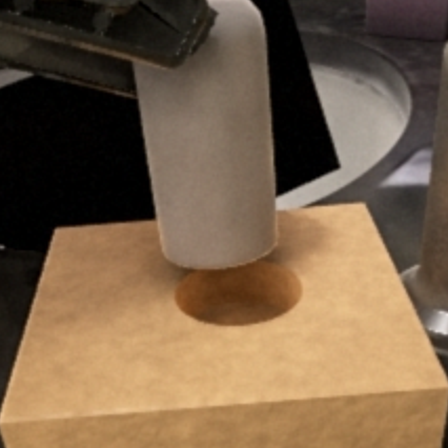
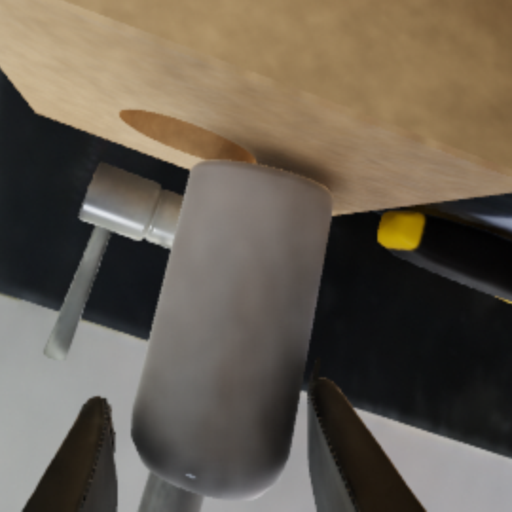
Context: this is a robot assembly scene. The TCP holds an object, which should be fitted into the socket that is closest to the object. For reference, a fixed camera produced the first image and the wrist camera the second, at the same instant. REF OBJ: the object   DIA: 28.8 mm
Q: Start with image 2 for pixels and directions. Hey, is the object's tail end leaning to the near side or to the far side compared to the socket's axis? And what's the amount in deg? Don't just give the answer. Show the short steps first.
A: Leading end at (262, 178)
50 mm back along its center line: (205, 448)
If it were straight, that would be at (177, 437)
The difference has a component of 1.9 px to the near side
At about 1.82 px/mm, that's 1.9 / 1.82 = 1.0 mm
Its tail end leans asin(1.0 / 50) = 1° that way, so its leading end points to the far side
Final answer: near side, 1 deg
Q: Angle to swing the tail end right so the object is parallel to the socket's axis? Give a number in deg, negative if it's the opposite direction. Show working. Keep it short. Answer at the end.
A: Leading end at (262, 178)
50 mm back along its center line: (205, 448)
If it were straight, that would be at (177, 437)
The difference has a component of 29.7 px right
At about 5.64 px/mm, that's 29.7 / 5.64 = 5.3 mm
Its tail end leans asin(5.3 / 50) = 6° that way, so its leading end points left
Final answer: -6
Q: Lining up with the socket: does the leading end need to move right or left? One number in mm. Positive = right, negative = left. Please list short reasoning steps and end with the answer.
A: Leading end at (262, 178), socket at (187, 139)
Gap along the axis ≈ 2.7 mm
Pushed straight in, it lands at (266, 166)
Its miss has a component of 83.8 px right
Scale that way ≈ 4.92 px/mm
Offset = 83.8 / 4.92 = 17.0 mm
Final answer: -17.0
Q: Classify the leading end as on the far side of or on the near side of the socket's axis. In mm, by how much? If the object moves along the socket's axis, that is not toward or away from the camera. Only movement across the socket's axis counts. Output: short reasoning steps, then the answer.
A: Image 2: leading end at (262, 178), socket at (187, 139)
Image 1: leading end at (220, 248), socket at (238, 290)
Let g be the gap along the axis, d the offset away from image 2's camera, and s the offset to the right in image 2
s ≈ 17.1 mm
In image 2 it looks 2.1 mm out along the axis: 0.98 g + 0.2 d - 0.02 s = 2.1
In image 1 it looks -3.8 mm across the axis (right is positive): 0.99 d - 0.13 s = -3.8
Solving: g = 2.8 mm, d = -1.6 mm
Final answer: near side, 1.6 mm
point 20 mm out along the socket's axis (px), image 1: (233, 210)
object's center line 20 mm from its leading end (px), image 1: (211, 166)
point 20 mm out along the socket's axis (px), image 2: (153, 232)
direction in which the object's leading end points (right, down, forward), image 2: [0.24, -0.94, 0.24]
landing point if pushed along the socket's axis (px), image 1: (221, 257)
